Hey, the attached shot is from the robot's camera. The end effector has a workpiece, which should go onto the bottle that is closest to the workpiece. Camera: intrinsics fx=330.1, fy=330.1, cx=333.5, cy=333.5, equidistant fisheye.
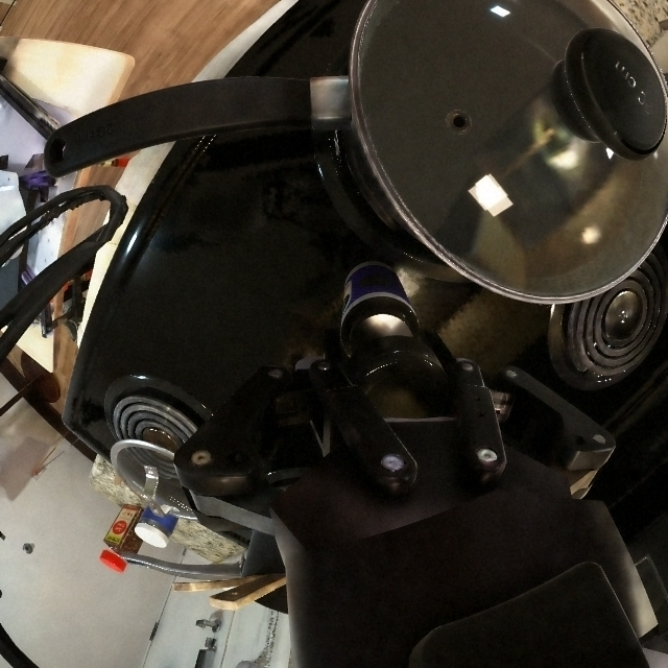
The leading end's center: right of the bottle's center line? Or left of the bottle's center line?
right
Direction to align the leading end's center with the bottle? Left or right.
left
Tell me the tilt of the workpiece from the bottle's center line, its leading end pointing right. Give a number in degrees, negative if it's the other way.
-5
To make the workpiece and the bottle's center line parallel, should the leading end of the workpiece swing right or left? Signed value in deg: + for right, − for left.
+5
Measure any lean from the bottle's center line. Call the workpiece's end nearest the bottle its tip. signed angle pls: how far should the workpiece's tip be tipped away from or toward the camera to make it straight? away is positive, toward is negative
+3°
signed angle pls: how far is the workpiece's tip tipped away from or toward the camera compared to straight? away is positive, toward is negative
-3°
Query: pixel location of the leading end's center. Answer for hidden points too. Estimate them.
[390, 379]
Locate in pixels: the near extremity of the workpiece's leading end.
[384, 335]
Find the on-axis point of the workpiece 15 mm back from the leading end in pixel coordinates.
[397, 400]
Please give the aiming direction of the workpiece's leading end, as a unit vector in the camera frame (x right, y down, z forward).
[-0.04, -0.45, 0.89]
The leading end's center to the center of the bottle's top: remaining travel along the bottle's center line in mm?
34.0 mm
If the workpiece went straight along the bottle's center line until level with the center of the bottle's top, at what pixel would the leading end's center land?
[385, 344]
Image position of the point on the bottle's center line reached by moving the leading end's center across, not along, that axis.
[387, 379]
